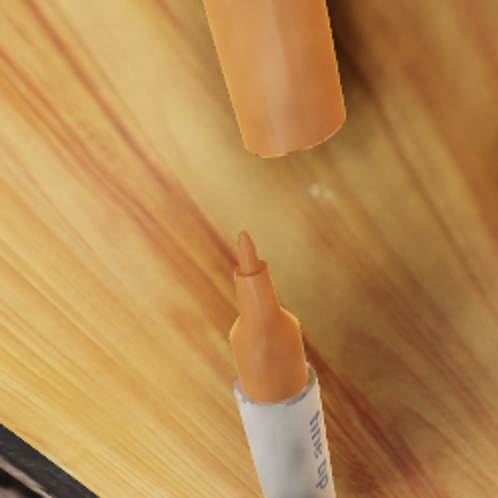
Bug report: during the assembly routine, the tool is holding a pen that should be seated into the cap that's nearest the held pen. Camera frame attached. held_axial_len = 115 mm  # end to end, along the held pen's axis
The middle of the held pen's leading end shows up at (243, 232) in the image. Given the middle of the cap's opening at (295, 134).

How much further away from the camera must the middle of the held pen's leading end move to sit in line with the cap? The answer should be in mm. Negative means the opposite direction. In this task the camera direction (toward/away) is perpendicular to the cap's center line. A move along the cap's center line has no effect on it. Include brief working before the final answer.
Leading end at (243, 232), cap at (295, 134)
Gap along the axis ≈ 6.7 mm
Pushed straight in, it lands at (226, 181)
Its miss has a component of 22.1 px closer to the camera
Scale that way ≈ 3.01 px/mm
Offset = 22.1 / 3.01 = 7.3 mm
=> 7.3
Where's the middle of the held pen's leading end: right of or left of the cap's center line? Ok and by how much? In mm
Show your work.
Leading end at (243, 232), cap at (295, 134)
Gap along the axis ≈ 6.7 mm
Pushed straight in, it lands at (226, 181)
Its miss has a component of 79.4 px left
Scale that way ≈ 8.4 px/mm
Offset = 79.4 / 8.4 = 9.5 mm
=> left, 9.5 mm
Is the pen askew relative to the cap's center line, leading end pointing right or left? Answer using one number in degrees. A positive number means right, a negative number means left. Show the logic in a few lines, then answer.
Leading end at (243, 232)
30 mm back along its center line: (280, 407)
If it were straight, that would be at (299, 401)
The difference has a component of 19.4 px left
At about 6.35 px/mm, that's 19.4 / 6.35 = 3.1 mm
Its tail end leans asin(3.1 / 30) = 6° that way, so its leading end points right
=> 6
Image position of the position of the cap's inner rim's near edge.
(302, 149)
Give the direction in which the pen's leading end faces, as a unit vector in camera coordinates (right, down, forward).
[-0.19, -0.74, -0.65]
